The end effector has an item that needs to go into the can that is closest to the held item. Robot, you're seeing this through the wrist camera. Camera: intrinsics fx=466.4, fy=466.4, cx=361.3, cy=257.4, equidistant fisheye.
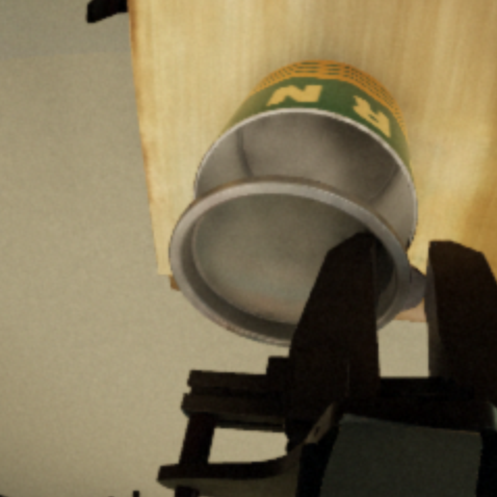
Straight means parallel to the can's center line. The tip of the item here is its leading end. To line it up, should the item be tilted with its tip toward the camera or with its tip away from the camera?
Tilt it 8° with its tip away from the camera.
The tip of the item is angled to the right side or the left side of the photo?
It is angled to the left side.
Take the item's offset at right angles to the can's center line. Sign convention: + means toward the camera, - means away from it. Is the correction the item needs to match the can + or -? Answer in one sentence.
The correction is +.
